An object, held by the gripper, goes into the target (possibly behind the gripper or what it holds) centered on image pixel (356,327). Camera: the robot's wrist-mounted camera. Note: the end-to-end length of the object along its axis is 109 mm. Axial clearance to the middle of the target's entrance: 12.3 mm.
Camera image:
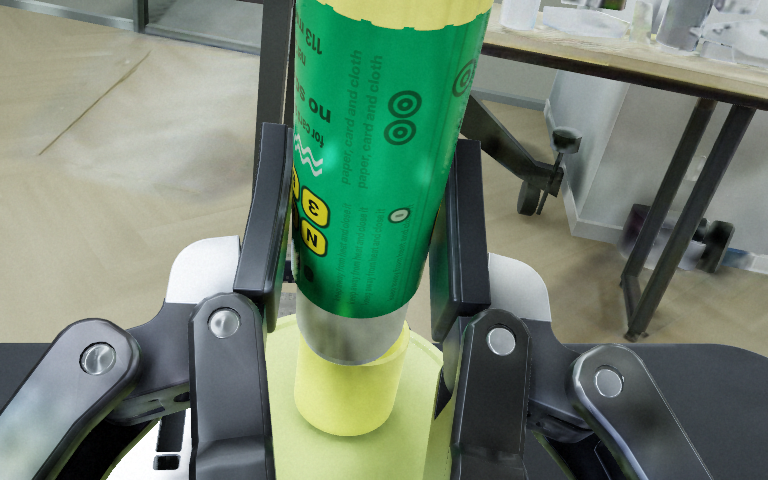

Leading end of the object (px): [349, 324]
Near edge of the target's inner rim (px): [350, 361]
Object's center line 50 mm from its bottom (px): [368, 184]
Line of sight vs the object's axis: 34°
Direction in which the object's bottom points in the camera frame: [-0.12, 0.65, 0.75]
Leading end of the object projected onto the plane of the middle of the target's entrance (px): [343, 359]
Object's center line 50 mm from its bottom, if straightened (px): [378, 148]

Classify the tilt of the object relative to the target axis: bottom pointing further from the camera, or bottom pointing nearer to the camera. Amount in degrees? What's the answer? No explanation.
Further, 15°

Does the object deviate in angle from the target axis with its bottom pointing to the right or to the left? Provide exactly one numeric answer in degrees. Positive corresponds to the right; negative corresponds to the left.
1

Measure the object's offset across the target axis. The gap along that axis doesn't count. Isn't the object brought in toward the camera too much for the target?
Yes

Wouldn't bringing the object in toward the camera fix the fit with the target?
No
